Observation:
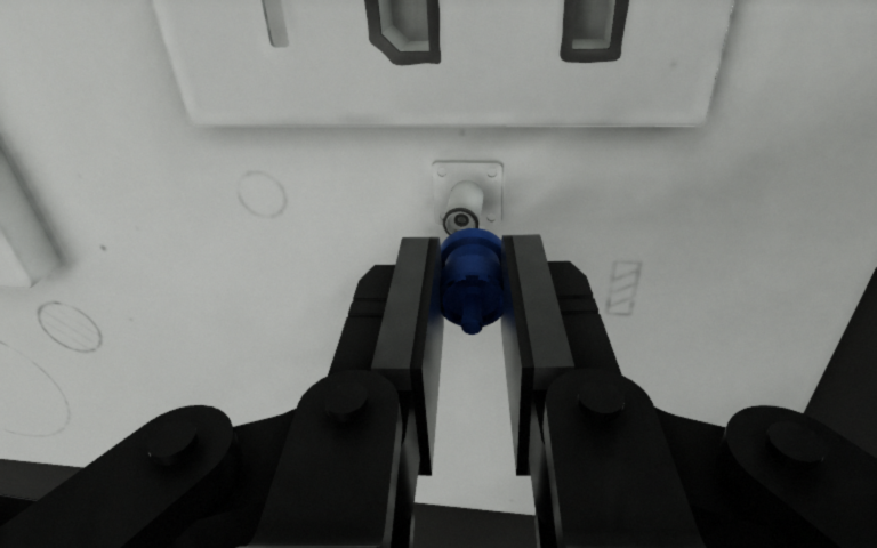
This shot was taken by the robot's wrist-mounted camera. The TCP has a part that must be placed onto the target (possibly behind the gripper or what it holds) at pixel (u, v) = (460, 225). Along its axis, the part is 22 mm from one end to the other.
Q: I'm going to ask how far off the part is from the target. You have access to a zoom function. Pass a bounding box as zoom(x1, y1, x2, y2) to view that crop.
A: zoom(380, 160, 560, 340)
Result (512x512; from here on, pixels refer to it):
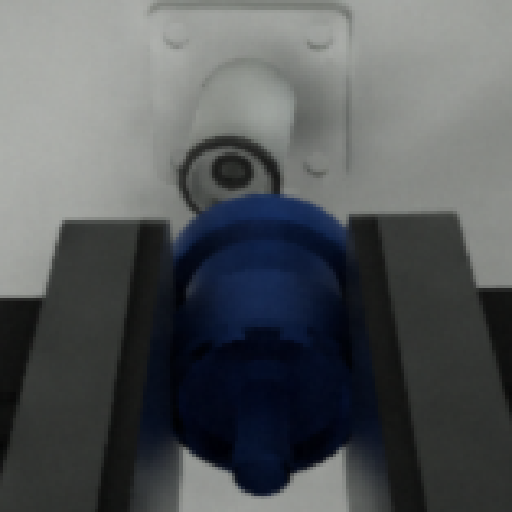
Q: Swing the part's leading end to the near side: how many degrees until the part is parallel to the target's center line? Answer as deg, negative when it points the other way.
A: -1
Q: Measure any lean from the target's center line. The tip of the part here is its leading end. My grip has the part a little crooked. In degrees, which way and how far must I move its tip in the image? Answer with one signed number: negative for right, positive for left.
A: -6°
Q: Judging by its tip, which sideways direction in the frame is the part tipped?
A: Left
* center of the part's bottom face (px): [263, 274]
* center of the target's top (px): [229, 185]
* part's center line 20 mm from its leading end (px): [266, 452]
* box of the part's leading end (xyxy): [165, 190, 362, 352]
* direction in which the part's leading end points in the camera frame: [0.05, -0.59, 0.81]
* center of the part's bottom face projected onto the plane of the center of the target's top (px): [278, 189]
